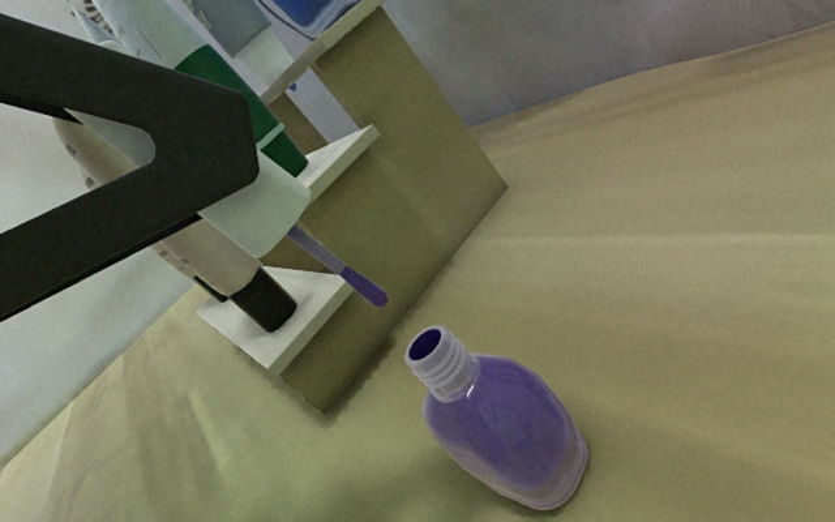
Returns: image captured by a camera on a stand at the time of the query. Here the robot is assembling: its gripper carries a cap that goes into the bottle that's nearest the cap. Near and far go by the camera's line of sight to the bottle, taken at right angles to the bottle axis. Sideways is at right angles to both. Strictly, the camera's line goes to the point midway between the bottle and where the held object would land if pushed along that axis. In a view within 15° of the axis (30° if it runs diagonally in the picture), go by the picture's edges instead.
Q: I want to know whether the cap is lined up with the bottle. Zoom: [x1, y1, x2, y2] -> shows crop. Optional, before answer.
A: [250, 180, 480, 410]
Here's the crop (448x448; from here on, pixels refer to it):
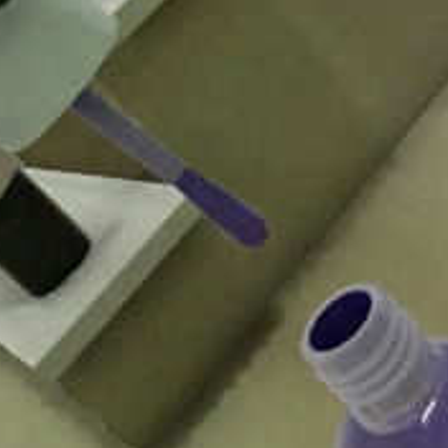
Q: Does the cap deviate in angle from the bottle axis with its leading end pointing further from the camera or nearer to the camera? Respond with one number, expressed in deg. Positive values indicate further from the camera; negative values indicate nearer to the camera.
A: 0
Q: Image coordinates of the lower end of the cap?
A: [260, 238]
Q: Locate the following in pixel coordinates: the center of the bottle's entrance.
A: [339, 319]
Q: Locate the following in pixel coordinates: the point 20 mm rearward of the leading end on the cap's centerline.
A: [123, 131]
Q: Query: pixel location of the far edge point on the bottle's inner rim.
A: [326, 306]
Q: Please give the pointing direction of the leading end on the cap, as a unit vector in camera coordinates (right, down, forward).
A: [0.70, 0.59, 0.40]
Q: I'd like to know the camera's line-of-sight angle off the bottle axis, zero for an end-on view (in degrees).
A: 60 degrees
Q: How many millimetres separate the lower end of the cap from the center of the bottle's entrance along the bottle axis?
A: 13.8 mm
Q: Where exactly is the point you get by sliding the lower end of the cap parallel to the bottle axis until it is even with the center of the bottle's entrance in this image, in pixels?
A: [333, 315]
